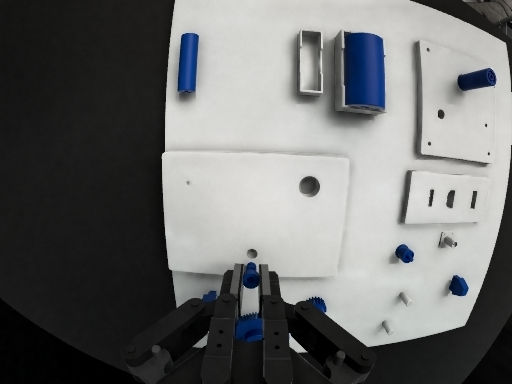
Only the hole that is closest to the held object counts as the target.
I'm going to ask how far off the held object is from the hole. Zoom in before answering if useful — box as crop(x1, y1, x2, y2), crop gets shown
crop(170, 220, 270, 320)
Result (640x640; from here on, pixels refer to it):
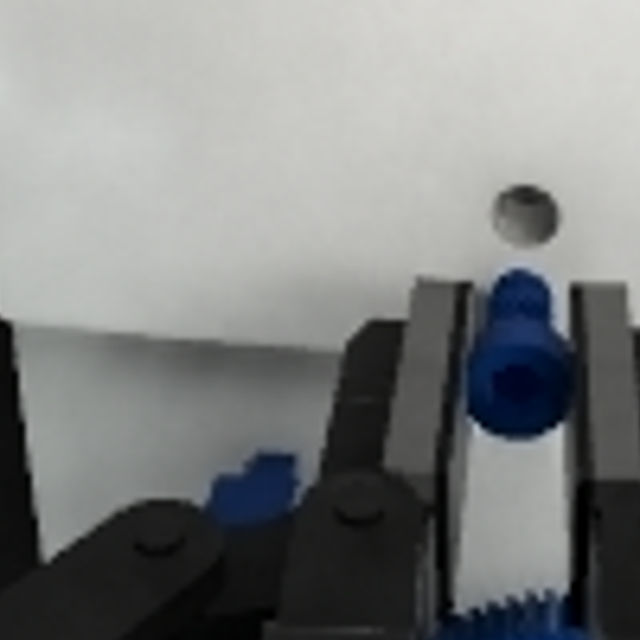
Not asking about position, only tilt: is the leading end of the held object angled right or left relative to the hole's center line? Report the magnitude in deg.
left, 1°
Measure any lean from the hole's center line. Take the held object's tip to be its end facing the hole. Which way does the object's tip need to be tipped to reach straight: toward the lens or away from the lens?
Toward the lens, by 5°.
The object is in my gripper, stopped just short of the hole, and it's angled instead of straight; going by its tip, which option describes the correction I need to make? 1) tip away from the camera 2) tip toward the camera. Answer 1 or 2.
2
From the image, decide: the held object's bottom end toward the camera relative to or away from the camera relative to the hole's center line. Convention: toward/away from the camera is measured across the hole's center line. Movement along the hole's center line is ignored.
away
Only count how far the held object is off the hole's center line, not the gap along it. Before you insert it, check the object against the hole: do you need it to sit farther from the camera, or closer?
Closer
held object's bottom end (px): (521, 298)
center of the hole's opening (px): (524, 217)
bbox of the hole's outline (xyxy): [490, 187, 558, 248]
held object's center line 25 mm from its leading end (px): (518, 381)
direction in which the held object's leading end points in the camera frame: [-0.01, -0.11, 0.99]
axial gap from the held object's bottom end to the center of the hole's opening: 6.1 mm
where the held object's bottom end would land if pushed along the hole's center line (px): (523, 276)
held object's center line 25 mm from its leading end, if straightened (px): (511, 398)
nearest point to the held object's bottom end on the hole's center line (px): (522, 238)
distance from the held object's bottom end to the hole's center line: 8.7 mm
